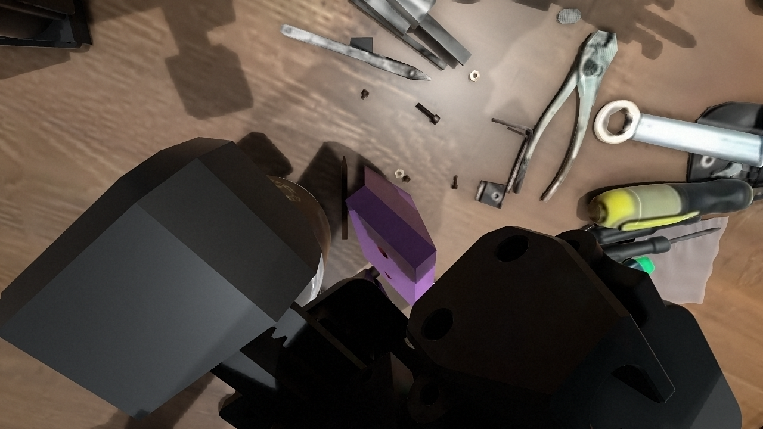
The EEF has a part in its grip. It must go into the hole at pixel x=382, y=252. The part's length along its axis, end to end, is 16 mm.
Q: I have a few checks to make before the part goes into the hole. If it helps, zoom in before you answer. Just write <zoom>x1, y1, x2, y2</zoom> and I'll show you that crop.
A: <zoom>340, 200, 440, 300</zoom>
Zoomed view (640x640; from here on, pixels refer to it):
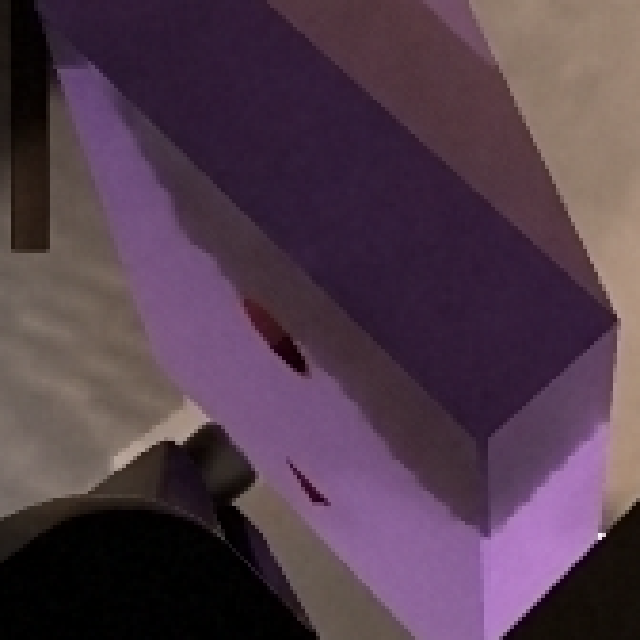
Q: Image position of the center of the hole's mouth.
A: (275, 336)
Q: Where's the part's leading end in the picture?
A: (237, 447)
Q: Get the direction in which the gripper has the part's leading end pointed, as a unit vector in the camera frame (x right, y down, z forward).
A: [0.77, -0.64, 0.07]
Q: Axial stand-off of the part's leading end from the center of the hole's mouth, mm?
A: 12 mm
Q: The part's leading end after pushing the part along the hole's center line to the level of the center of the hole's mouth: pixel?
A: (342, 356)
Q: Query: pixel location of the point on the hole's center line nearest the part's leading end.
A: (176, 419)
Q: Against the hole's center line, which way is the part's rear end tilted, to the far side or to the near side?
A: Far side
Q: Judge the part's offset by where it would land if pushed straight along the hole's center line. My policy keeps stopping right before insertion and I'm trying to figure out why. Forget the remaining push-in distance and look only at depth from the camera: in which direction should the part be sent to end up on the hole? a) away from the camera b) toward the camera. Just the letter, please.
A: a
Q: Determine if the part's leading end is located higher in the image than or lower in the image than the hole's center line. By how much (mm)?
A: 5 mm lower
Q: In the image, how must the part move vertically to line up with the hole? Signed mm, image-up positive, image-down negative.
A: +5 mm
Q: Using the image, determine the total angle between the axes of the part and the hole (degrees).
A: 12
